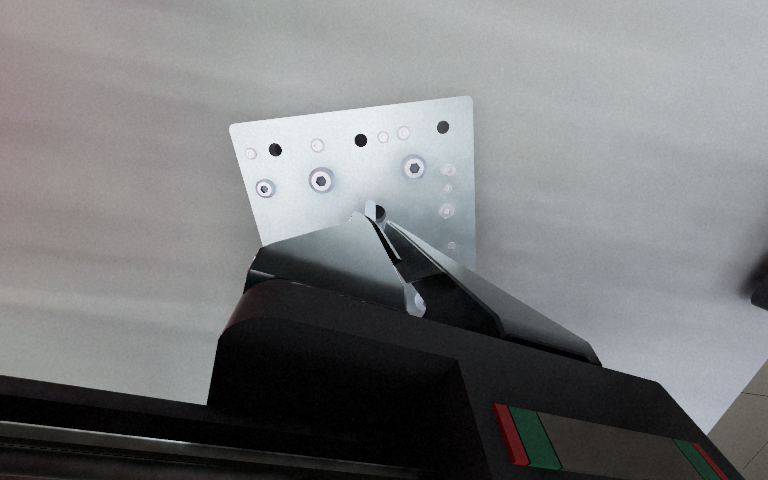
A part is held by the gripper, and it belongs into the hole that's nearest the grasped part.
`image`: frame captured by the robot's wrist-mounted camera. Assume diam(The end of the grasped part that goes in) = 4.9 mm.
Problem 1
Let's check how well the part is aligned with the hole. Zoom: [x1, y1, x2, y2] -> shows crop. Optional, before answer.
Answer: [320, 150, 420, 250]
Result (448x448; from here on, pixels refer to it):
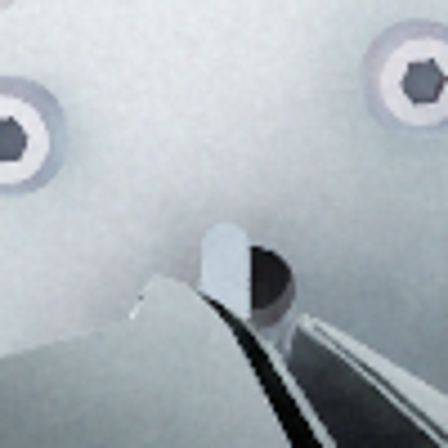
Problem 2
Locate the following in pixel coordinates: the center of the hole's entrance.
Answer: [252, 288]
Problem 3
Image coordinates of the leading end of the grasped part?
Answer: [226, 240]
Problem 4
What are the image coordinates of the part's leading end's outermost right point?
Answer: [249, 240]
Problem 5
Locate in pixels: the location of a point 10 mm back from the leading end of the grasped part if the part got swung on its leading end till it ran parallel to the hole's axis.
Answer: [227, 260]
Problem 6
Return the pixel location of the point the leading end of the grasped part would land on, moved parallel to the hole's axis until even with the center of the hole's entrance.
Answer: [225, 225]
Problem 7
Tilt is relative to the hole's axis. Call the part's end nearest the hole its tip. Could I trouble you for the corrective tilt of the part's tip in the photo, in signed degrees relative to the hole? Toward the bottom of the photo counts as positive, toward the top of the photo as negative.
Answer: +20°
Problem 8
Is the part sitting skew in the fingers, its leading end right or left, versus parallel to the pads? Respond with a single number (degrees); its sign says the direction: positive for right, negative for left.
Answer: -1
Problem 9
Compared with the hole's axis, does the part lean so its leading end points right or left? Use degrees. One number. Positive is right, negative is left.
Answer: 2
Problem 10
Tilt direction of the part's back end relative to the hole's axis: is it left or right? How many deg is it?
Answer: left, 2 degrees
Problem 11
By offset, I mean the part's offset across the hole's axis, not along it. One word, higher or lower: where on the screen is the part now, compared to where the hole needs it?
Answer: higher
